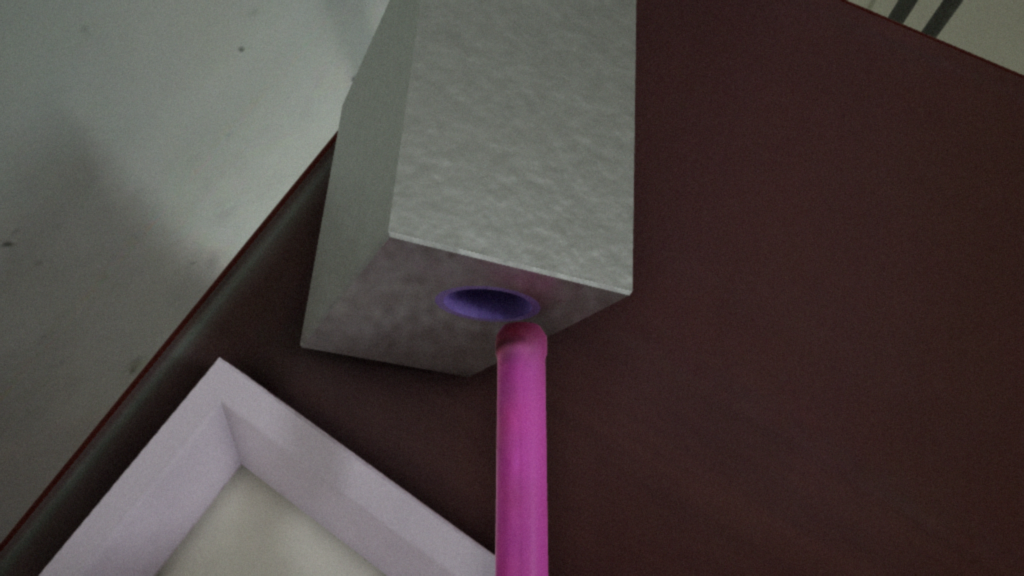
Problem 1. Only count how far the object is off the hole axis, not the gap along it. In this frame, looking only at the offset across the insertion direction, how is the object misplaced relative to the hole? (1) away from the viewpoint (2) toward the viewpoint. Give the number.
1
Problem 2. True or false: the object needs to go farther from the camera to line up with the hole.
False
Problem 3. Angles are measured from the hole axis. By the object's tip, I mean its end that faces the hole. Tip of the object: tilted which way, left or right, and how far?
4° to the left
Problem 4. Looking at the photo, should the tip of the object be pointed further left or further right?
It should be pointed further right.
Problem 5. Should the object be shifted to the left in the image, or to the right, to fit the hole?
It should be shifted to the left.
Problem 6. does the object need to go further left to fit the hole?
yes
